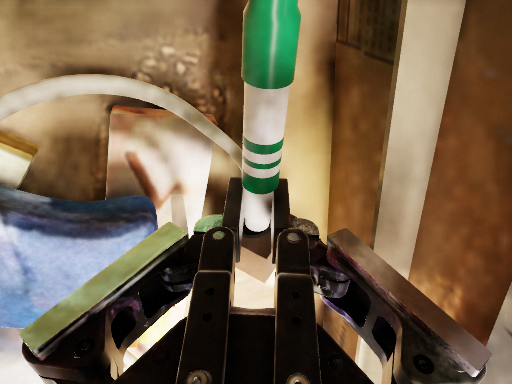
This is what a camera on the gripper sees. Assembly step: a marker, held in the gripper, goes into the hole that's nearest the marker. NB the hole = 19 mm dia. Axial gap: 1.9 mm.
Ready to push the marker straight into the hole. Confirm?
Not yet. Move the marker 3.0 mm to the left and 1.9 mm further from the camera. Then push it straight in.
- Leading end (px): (257, 222)
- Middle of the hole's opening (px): (251, 221)
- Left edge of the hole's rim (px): (233, 220)
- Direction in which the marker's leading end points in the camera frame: [-0.05, 0.72, 0.70]
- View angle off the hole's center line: 40.7°
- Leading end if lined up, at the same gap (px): (251, 219)
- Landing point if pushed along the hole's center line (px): (256, 224)
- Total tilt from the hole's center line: 1.2°
